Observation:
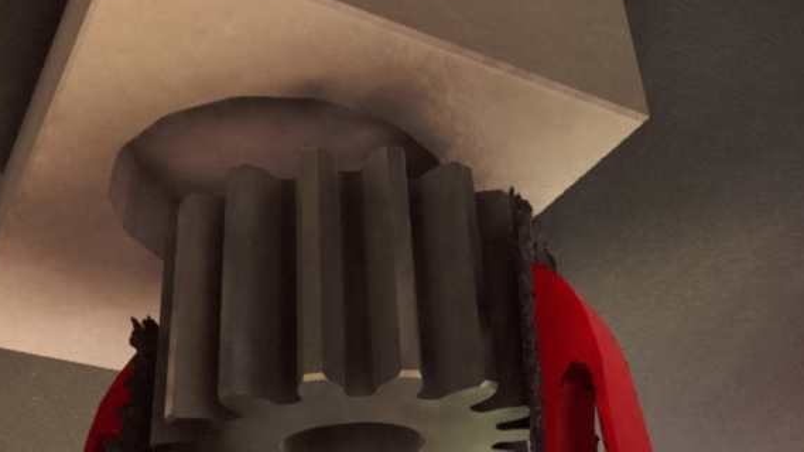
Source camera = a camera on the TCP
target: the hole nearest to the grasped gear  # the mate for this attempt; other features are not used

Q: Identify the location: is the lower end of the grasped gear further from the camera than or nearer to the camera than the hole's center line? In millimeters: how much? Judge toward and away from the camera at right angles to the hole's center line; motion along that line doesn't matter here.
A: 4.6 mm nearer

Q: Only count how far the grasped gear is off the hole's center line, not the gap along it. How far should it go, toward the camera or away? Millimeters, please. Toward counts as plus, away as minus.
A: -4.6 mm

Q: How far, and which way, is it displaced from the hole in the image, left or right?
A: 8.0 mm right

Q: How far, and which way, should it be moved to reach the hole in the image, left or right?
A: 8.0 mm left

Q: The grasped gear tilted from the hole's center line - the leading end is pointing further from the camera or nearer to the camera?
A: nearer

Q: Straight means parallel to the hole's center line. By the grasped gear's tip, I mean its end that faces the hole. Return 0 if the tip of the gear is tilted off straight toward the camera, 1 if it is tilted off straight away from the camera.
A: 0

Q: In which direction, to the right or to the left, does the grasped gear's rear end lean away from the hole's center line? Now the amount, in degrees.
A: 3 deg right

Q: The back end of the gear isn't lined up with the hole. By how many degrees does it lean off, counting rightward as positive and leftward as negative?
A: +3°

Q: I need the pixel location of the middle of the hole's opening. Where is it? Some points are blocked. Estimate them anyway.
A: (282, 206)

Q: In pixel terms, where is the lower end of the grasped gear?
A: (344, 239)

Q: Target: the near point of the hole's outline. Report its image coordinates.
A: (281, 95)

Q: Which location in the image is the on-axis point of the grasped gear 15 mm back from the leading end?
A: (349, 356)

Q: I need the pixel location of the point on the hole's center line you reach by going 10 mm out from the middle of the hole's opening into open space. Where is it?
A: (278, 273)

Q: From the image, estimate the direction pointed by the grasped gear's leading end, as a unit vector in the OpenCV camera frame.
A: [-0.06, -0.83, 0.55]

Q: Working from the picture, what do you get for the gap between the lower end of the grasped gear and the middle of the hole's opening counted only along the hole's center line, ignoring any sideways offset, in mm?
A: 7.7

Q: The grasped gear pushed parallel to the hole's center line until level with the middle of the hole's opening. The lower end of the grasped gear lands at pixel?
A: (345, 188)

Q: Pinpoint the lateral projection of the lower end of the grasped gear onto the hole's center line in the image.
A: (279, 257)

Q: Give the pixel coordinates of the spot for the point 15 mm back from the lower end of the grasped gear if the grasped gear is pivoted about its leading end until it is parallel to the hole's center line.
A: (343, 352)
